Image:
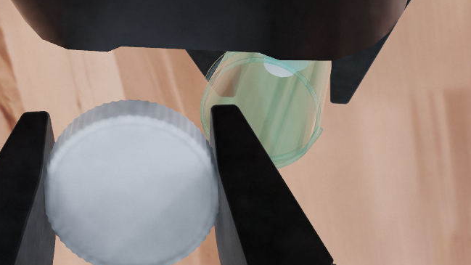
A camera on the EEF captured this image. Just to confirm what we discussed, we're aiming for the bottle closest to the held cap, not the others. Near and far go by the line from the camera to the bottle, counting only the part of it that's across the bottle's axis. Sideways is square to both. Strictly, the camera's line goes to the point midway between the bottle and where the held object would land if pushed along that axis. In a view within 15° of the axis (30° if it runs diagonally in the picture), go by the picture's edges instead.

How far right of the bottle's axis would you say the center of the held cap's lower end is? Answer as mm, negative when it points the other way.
-14.5
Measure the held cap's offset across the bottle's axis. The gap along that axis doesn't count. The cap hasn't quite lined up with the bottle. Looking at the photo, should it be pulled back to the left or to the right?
It should be pulled back to the right.
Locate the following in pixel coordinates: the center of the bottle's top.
(258, 115)
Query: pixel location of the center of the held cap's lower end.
(132, 178)
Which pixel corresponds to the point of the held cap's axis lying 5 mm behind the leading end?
(131, 193)
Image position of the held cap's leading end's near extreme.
(165, 104)
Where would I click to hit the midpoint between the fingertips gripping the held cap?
(131, 130)
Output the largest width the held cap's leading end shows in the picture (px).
172 px
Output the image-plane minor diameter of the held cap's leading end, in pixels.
153 px
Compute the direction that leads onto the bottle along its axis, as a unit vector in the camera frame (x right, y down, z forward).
[0.27, -0.37, 0.89]
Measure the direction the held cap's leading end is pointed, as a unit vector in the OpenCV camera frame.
[0.04, -0.40, 0.92]
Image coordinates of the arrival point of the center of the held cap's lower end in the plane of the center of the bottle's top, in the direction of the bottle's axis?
(183, 96)
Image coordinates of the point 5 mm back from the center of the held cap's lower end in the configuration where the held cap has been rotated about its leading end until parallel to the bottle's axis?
(123, 192)
